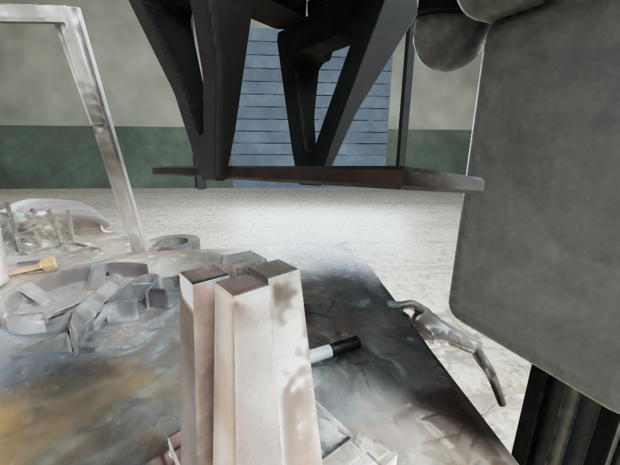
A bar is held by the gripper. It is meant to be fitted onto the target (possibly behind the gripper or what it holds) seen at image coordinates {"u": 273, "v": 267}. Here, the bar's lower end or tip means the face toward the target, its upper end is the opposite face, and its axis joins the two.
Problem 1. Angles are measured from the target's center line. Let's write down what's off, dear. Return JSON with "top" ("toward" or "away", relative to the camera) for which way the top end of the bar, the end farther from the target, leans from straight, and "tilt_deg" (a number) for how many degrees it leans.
{"top": "away", "tilt_deg": 7}
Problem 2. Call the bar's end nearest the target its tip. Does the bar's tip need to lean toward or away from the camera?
It needs to lean away from the camera.
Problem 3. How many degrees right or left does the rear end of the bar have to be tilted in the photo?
4° left.
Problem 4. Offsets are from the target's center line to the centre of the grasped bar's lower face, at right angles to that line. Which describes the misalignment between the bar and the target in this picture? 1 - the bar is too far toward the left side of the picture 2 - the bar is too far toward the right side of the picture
1
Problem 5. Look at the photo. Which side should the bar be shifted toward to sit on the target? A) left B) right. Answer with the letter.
B
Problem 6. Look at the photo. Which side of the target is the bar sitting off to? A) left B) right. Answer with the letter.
A
